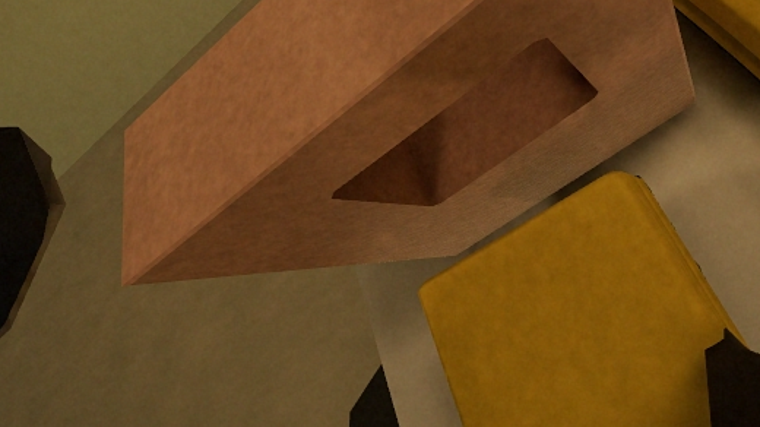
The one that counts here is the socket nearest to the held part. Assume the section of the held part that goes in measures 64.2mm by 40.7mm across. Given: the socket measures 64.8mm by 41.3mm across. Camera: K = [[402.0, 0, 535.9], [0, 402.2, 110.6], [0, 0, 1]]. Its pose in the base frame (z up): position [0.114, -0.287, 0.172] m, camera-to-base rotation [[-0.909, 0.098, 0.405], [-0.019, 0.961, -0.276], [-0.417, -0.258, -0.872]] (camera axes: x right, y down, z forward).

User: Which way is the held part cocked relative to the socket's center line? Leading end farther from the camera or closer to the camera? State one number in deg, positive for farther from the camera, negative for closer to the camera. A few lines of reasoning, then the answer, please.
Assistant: Leading end at x=537, y=225
50 mm back along its center line: x=627, y=412
If it were straight, that would be at x=628, y=416
The difference has a component of 3.3 px farther from the camera
At about 1.02 px/mm, that's 3.3 / 1.02 = 3.2 mm
Its rear end leans asin(3.2 / 50) = 4° that way, so its leading end points closer to the camera
Final answer: -4
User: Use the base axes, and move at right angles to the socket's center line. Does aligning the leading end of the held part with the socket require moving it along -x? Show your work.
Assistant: Move right ≈ -5.3 mm, along [-0.80, -0.46, -0.39]
Move farther from the camera ≈ -23.2 mm, along [0.34, 0.19, -0.92]
x: -5.3 × -0.8 + -23.2 × 0.34 = -3.6 mm
Final answer: yes
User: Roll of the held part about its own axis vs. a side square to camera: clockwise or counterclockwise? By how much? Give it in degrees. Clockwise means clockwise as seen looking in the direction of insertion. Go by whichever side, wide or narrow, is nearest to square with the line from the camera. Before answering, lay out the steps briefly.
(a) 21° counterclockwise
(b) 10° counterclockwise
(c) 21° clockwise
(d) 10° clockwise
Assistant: Across its leading end, its midline runs from x=455, y=274 to x=629, y=170
Square to the camera, that would run from x=438, y=277 to x=630, y=177
So it's rolled about 21° counterclockwise
Final answer: a
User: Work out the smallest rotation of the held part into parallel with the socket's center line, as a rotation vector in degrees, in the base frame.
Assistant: [3, 2, 1]
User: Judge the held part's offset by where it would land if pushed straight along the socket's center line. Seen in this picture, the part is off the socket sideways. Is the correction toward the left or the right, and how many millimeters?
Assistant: Toward the left, 5.3 mm
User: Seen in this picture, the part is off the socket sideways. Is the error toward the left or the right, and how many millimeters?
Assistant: Toward the right, 5.3 mm
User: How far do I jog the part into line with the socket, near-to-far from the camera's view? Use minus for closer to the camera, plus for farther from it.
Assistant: -23.2 mm
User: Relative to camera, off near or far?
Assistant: Far
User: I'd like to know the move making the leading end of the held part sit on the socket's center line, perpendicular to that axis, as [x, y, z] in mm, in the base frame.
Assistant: [-3.6, -2.0, 23.4]
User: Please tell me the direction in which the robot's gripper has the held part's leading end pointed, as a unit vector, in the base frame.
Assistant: [0.48, -0.88, 0.06]
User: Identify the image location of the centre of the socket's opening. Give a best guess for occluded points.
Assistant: x=477, y=140
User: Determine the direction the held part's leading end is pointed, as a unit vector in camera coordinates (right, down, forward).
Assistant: [-0.44, -0.81, 0.38]
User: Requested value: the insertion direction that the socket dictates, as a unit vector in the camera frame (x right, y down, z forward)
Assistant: [-0.43, -0.79, 0.44]
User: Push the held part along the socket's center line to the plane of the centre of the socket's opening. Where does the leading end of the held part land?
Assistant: x=507, y=162
